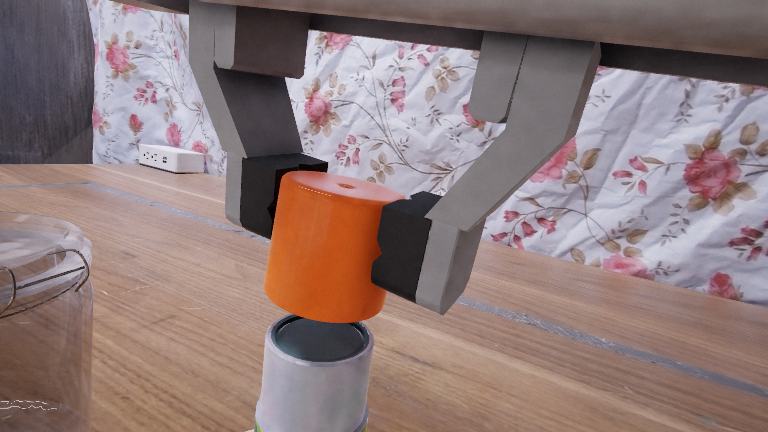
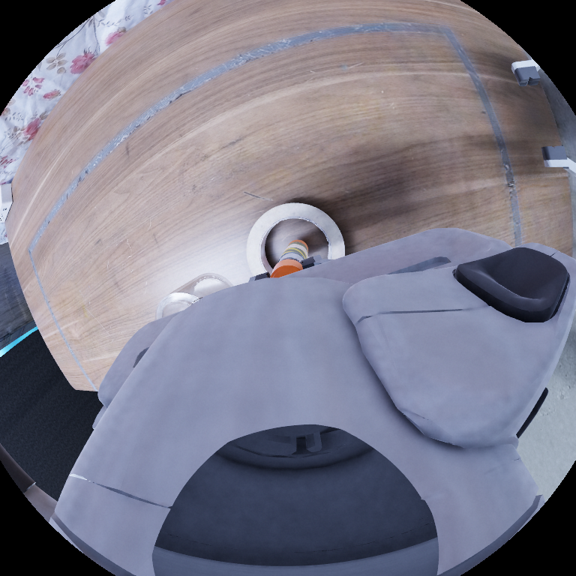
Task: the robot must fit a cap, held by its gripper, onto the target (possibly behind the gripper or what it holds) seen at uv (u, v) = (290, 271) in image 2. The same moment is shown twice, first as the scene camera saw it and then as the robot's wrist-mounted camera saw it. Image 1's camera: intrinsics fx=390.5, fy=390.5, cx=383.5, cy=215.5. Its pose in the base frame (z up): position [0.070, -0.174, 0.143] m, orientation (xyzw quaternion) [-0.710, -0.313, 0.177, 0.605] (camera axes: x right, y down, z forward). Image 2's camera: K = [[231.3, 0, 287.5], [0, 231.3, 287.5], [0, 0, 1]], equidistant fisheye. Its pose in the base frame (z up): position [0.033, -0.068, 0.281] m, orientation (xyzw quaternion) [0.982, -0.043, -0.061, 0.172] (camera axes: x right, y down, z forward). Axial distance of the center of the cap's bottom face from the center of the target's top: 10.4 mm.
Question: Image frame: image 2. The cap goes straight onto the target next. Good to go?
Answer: No. Swing the cap's tail end 3 degrees left and 4 degrees farther from the camera, pivoting on its leading end. Then guide it straight on.
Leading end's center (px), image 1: [325, 291]
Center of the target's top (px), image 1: [321, 333]
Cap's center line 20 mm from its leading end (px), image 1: [342, 204]
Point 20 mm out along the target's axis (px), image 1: [330, 249]
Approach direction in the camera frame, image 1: [-0.13, 0.97, 0.21]
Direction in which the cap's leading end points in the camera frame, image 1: [-0.22, 0.95, 0.22]
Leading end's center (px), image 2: [288, 275]
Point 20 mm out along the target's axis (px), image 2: [287, 279]
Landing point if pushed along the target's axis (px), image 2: [290, 272]
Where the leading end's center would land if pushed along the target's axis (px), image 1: [321, 333]
